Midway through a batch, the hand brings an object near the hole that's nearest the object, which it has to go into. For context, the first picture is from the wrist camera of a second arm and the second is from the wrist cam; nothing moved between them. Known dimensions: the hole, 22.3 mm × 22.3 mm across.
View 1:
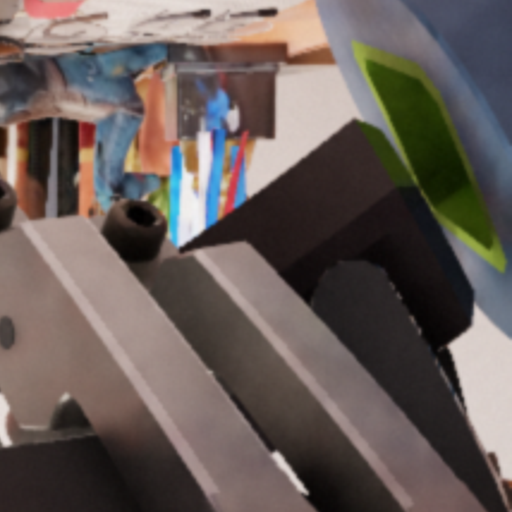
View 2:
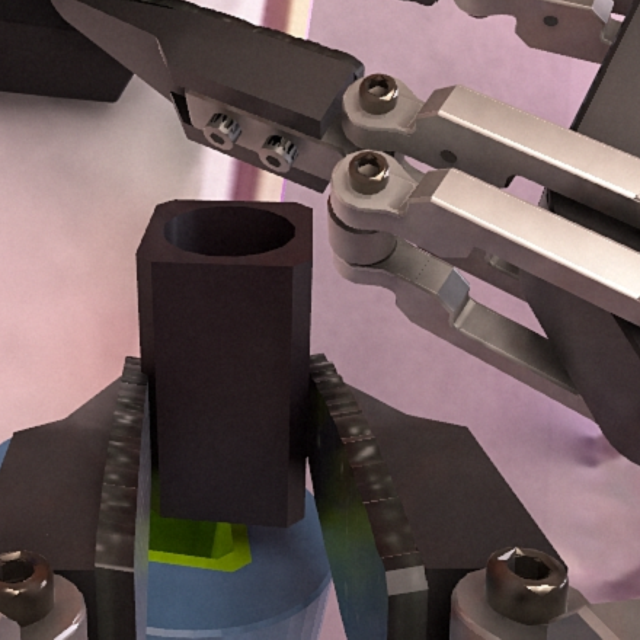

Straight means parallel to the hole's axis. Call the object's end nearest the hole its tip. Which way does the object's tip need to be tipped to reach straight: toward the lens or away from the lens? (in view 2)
Toward the lens, by 8°.

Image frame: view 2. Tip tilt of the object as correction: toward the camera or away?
As correction, the tip should be tilted 8° toward the camera.

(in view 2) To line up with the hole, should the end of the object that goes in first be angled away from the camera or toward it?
toward

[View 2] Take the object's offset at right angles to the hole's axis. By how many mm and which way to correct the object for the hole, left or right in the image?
10 mm left

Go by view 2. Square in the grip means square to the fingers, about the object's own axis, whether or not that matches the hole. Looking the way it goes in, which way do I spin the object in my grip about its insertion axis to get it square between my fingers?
Counterclockwise

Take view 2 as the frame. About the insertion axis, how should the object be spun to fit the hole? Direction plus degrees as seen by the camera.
CCW 8°

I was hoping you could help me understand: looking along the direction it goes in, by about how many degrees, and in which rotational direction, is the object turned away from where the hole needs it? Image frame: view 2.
8° clockwise

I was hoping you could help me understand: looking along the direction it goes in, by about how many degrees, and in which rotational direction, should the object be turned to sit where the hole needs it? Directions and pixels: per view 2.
8° counterclockwise

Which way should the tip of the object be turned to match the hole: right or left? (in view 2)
Left

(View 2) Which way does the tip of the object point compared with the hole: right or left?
Right

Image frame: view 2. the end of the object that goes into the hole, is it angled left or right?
right
